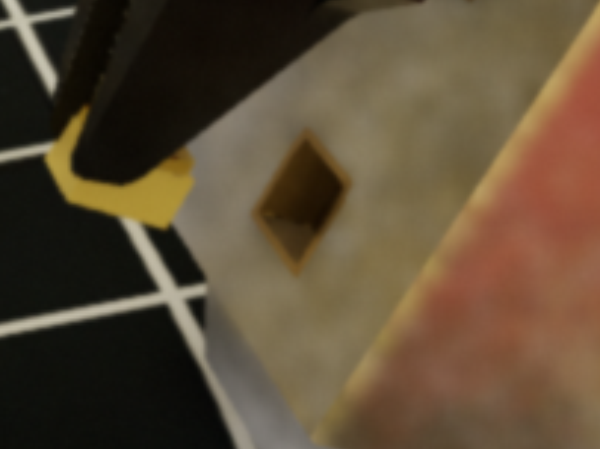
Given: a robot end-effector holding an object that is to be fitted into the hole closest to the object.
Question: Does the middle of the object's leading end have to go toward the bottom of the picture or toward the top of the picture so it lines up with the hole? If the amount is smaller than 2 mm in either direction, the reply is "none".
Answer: none
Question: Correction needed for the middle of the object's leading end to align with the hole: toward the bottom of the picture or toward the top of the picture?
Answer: Up
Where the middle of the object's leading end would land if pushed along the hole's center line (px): [302, 215]
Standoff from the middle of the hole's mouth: 16 mm
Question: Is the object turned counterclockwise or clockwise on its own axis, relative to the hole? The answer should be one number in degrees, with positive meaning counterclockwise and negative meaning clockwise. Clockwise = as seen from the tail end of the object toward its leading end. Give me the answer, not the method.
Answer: -0.3
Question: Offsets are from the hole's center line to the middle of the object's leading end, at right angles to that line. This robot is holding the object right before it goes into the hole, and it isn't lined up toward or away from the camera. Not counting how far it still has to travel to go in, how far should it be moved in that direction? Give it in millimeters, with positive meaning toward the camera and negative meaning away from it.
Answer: -1 mm
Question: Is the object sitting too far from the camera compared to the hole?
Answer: No
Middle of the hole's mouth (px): [300, 200]
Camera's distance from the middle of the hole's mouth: 19.5 cm
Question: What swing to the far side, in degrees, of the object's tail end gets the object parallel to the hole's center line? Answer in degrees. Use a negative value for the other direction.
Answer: 0.0
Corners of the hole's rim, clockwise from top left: [304, 135], [346, 187], [296, 266], [257, 212]
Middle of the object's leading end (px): [170, 178]
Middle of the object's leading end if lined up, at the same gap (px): [169, 162]
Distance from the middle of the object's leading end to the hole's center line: 2 mm
